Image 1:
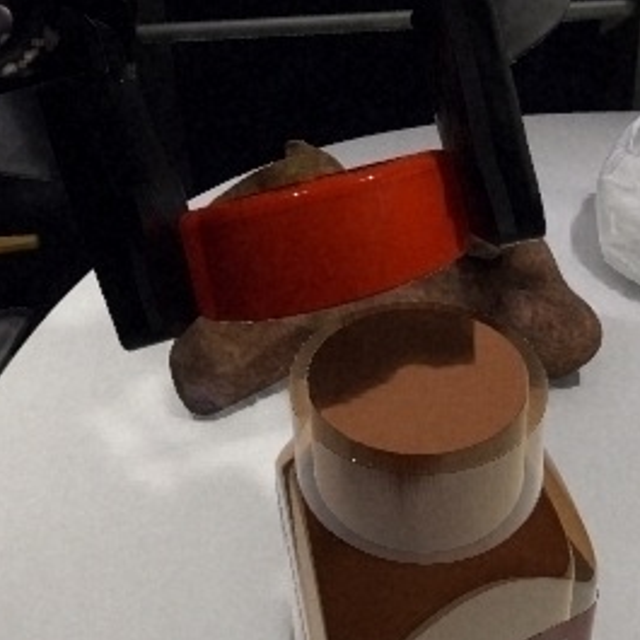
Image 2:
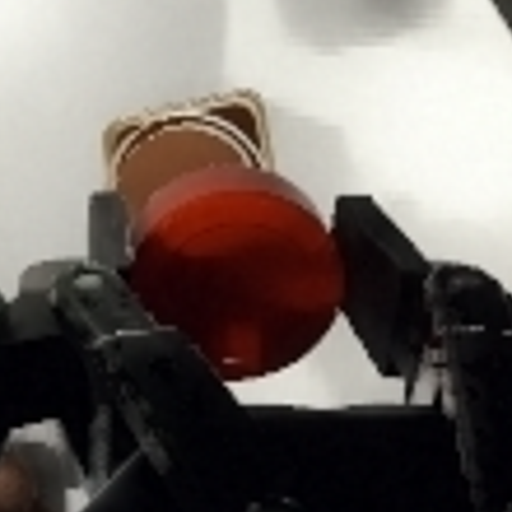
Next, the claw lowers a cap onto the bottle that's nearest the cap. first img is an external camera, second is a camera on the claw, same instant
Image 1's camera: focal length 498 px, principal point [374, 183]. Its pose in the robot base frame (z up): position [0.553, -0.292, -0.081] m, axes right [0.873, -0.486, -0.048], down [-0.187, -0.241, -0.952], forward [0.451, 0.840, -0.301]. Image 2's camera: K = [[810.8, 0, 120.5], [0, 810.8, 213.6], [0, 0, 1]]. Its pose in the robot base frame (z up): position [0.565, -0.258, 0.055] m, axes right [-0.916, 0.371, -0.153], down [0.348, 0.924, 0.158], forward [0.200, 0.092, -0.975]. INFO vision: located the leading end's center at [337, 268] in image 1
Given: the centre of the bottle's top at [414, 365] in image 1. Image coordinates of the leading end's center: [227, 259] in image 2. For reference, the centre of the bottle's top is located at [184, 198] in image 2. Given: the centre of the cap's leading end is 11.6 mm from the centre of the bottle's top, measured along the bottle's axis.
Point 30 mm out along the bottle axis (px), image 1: [409, 175]
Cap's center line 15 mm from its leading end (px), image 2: [237, 294]
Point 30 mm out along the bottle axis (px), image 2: [173, 220]
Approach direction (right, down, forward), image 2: [0.15, -0.16, 0.98]
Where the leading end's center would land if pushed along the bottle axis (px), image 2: [228, 249]
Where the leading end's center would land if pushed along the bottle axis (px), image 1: [342, 329]

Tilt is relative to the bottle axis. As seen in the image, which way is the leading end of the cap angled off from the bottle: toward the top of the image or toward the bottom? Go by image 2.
top

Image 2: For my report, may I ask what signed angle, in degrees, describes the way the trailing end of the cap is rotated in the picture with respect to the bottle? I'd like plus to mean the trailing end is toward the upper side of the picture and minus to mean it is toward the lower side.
-15°

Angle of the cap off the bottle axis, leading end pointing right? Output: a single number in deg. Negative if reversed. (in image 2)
-9

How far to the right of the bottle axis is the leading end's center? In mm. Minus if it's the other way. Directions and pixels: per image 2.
10.3

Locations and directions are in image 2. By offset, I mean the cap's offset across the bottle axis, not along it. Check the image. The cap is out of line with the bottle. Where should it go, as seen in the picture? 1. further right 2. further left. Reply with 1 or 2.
2

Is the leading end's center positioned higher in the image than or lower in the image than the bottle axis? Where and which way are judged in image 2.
Lower

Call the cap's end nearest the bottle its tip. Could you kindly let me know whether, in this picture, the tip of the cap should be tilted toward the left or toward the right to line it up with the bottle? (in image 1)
The tip should be tilted toward the left.

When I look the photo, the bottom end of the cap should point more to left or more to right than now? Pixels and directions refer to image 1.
left
